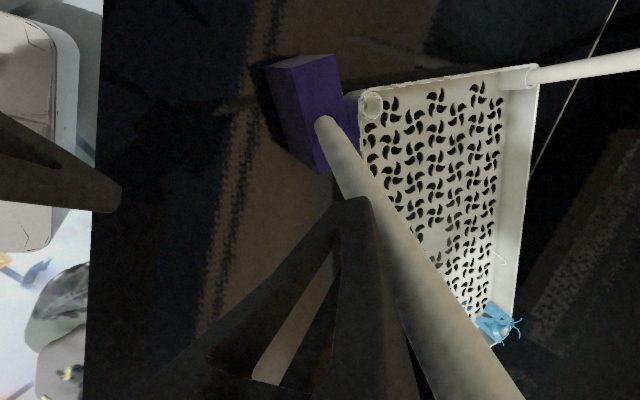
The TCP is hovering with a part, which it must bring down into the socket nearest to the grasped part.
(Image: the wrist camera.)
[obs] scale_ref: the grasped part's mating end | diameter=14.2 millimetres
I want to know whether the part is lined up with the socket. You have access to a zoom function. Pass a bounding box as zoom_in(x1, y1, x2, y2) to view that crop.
zoom_in(270, 60, 390, 180)
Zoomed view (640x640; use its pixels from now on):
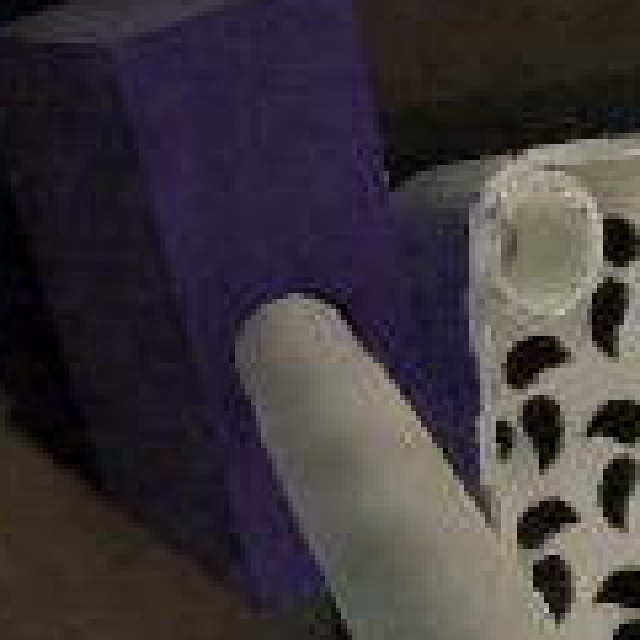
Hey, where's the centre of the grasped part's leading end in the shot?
(291, 349)
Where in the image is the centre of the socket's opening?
(302, 356)
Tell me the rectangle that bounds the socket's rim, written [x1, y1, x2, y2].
[243, 289, 360, 421]
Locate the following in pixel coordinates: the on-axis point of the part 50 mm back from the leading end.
(411, 565)
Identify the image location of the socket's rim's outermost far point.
(355, 377)
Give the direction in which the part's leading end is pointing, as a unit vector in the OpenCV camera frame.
[-0.19, -0.56, 0.80]
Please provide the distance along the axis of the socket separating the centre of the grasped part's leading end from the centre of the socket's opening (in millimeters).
12.2 mm
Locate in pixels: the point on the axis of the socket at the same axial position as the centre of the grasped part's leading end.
(350, 375)
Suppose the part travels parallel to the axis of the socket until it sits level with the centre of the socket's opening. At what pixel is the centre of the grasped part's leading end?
(245, 331)
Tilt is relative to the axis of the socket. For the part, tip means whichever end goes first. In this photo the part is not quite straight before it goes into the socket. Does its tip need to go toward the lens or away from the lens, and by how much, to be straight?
Toward the lens, 8°
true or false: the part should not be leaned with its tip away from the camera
true
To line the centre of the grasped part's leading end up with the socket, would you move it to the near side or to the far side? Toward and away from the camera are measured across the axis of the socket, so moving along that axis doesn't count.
Far side
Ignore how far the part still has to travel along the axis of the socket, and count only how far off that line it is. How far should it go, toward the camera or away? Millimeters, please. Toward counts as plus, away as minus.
-8.2 mm
